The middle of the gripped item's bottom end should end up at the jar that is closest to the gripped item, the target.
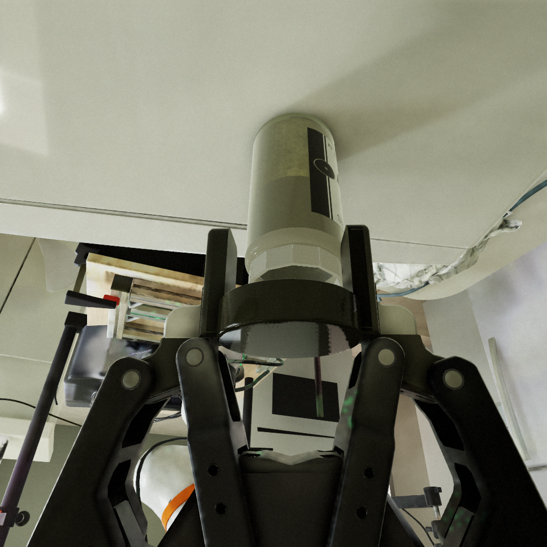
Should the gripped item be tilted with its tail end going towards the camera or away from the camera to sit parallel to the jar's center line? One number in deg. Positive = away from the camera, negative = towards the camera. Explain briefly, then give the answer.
Leading end at [288, 306]
10 mm back along its center line: [289, 337]
If it were straight, that would be at [288, 335]
The difference has a component of 2.1 px away from the camera
At about 1.38 px/mm, that's 2.1 / 1.38 = 1.5 mm
Its tail end leans asin(1.5 / 10) = 9° that way, so its leading end points towards the camera
=> -9
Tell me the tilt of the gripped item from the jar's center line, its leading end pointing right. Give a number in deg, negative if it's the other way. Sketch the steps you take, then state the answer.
Leading end at [288, 306]
10 mm back along its center line: [289, 337]
If it were straight, that would be at [288, 335]
The difference has a component of 0.2 px right
At about 3.24 px/mm, that's 0.2 / 3.24 = 0.1 mm
Its tail end leans asin(0.1 / 10) = 1° that way, so its leading end points left
=> -1
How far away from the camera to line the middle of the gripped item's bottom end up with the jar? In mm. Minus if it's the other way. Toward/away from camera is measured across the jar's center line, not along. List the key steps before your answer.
Leading end at [288, 306], jar at [296, 291]
Gap along the axis ≈ 19.1 mm
Pushed straight on, it lands at [288, 259]
Its miss has a component of 32.4 px towards the camera
Scale that way ≈ 1.49 px/mm
Offset = 32.4 / 1.49 = 21.7 mm
=> 21.7
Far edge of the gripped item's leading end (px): [289, 327]
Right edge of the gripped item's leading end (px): [358, 306]
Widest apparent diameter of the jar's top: 97 px
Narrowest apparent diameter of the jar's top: 51 px
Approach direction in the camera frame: [0.02, -0.83, 0.56]
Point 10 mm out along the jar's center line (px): [296, 313]
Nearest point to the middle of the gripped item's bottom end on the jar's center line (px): [296, 335]
